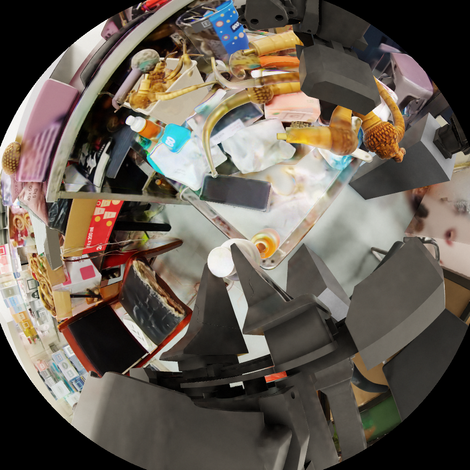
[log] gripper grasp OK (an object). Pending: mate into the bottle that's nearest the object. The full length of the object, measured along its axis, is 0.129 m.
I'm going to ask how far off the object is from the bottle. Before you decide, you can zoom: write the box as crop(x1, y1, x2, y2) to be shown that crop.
crop(220, 210, 320, 310)
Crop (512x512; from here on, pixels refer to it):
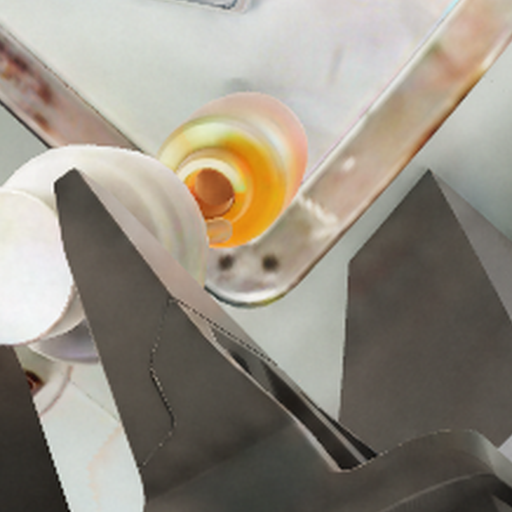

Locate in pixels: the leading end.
[221, 229]

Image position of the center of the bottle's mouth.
[207, 193]

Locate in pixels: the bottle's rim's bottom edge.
[206, 219]

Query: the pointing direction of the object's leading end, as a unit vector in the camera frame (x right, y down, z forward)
[0.40, 0.07, 0.91]

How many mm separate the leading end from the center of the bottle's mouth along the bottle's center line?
Unclear from nearly end-on: probably 0 to 18 mm. A look from the side would help.

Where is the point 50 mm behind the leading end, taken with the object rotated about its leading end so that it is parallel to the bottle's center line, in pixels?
[187, 276]

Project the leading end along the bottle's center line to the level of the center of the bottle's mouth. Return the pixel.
[223, 226]

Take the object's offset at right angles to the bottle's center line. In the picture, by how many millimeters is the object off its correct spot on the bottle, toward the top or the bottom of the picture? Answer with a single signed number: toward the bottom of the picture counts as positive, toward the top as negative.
+9.1 mm

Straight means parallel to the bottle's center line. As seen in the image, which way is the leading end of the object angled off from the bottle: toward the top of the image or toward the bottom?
bottom

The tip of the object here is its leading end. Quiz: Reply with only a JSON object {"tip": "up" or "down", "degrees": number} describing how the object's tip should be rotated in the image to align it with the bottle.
{"tip": "up", "degrees": 9.4}

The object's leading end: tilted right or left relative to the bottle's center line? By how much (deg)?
Right, 5.9°

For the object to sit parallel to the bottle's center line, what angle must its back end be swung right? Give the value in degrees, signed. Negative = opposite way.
5.9
